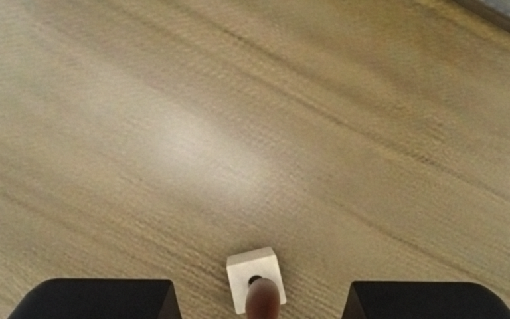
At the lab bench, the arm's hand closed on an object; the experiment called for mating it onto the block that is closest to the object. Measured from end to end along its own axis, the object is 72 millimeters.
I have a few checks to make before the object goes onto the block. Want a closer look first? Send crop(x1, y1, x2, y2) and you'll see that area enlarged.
crop(210, 199, 330, 319)
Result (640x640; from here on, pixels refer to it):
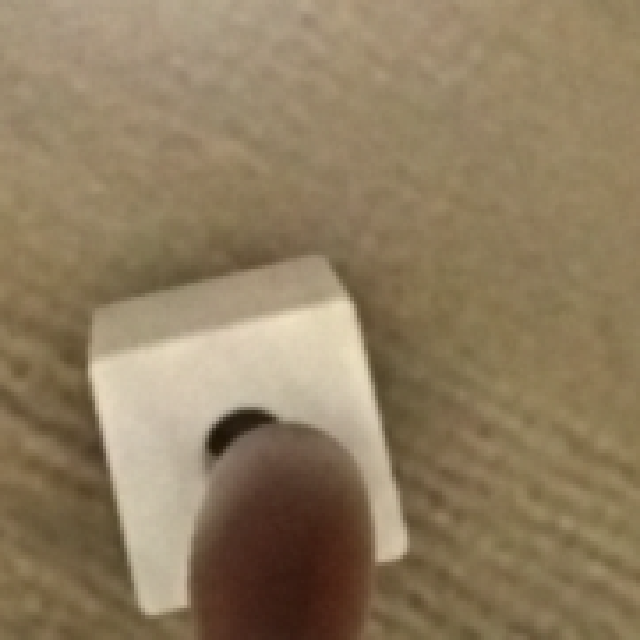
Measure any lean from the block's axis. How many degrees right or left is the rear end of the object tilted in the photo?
6° left.
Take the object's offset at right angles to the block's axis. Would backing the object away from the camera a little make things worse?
Yes
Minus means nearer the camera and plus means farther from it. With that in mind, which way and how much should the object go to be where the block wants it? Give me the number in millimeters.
-4.4 mm
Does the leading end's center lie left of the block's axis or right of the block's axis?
right
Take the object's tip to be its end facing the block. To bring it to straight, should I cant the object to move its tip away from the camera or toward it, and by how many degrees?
Tip away from the camera, 2°
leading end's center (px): (286, 500)
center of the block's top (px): (249, 459)
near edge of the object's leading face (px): (265, 421)
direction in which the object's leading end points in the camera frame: [0.03, 0.01, 1.00]
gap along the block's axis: 3.0 mm
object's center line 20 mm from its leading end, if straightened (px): (305, 563)
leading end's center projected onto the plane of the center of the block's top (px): (284, 491)
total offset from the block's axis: 5.2 mm
